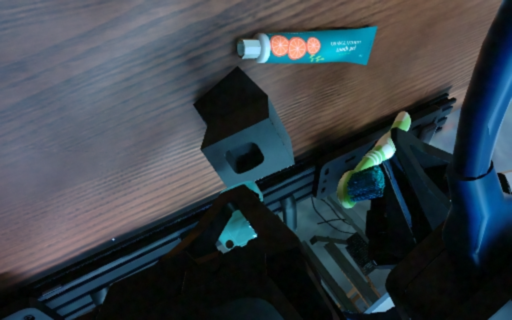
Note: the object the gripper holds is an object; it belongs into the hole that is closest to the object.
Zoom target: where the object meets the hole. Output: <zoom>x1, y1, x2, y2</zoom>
<zoom>170, 110, 330, 270</zoom>
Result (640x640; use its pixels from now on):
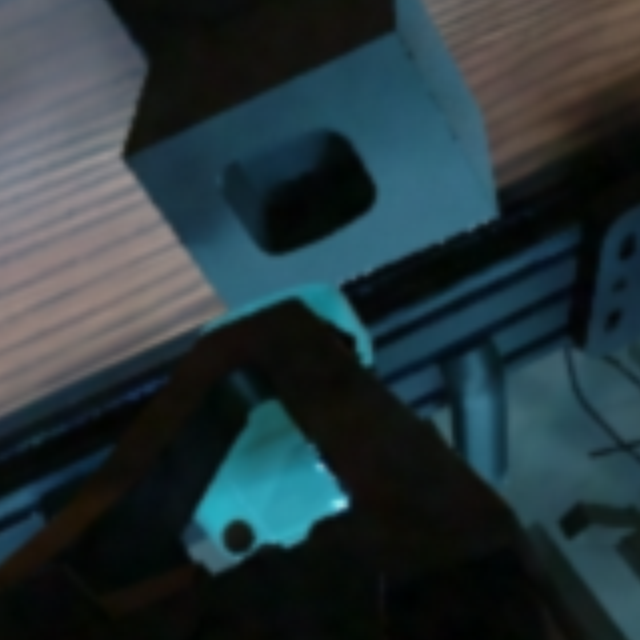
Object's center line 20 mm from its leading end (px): [282, 423]
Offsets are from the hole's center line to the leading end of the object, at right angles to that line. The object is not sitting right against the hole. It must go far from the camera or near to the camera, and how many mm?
Near to the camera, by 4.7 mm.
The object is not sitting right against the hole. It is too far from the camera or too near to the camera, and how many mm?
Too far from the camera, by 4.7 mm.
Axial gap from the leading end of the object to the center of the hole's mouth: 31.8 mm
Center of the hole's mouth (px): [299, 191]
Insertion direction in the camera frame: [0.01, -0.52, 0.85]
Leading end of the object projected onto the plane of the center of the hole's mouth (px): [296, 215]
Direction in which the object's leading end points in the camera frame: [0.00, -0.52, 0.86]
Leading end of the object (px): [287, 331]
